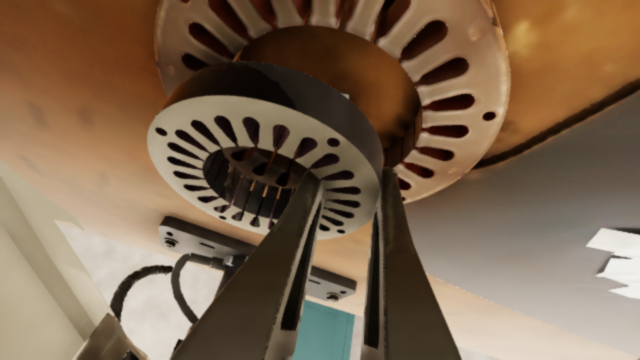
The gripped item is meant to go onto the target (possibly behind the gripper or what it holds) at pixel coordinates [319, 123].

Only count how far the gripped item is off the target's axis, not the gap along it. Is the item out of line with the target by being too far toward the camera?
No
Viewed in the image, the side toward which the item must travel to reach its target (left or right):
Right
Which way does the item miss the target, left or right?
left
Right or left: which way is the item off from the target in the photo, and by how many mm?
Left, 12.5 mm
